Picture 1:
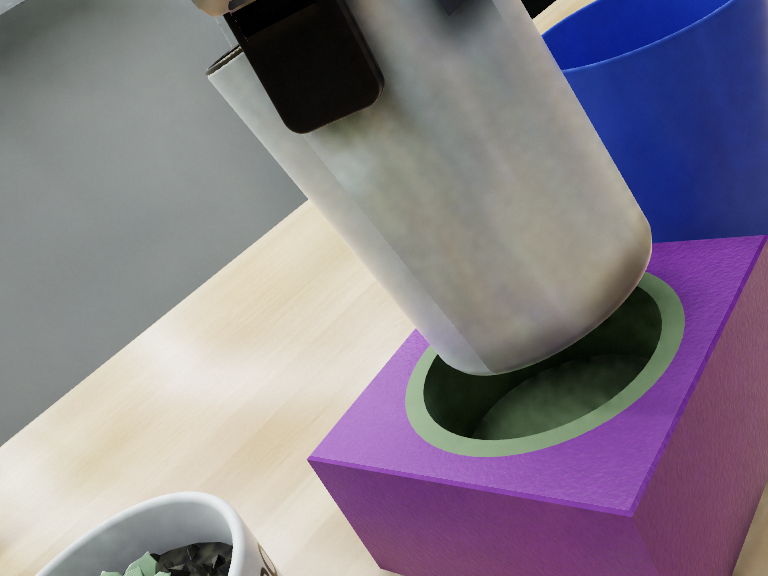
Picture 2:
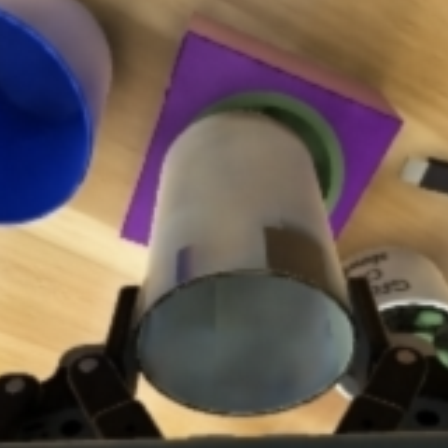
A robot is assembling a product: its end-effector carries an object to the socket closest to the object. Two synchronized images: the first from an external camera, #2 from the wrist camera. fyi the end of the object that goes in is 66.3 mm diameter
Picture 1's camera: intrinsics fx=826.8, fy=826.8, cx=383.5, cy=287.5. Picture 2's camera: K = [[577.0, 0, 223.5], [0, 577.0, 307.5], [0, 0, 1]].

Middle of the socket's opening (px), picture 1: [536, 350]
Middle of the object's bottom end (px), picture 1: [545, 295]
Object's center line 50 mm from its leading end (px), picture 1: [441, 147]
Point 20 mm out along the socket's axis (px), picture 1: [508, 291]
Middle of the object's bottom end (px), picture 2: [237, 177]
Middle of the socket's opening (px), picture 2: [257, 180]
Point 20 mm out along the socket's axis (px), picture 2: [259, 199]
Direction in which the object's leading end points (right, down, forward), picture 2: [-0.01, -0.72, 0.70]
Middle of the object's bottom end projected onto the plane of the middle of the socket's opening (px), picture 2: [236, 168]
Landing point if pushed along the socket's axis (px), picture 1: [559, 326]
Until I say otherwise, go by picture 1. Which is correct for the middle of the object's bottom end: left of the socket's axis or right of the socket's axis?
Right
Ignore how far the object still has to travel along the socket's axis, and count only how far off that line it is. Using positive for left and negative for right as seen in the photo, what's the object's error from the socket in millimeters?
-8 mm
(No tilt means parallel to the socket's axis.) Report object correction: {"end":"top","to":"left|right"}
{"end":"top","to":"right"}
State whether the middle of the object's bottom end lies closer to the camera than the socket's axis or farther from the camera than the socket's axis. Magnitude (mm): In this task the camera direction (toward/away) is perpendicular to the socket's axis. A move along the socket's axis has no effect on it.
Farther, 7 mm
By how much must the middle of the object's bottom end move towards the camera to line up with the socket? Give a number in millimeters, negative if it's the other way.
7
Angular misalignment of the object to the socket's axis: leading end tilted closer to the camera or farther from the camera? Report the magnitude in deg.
Closer, 2.9°
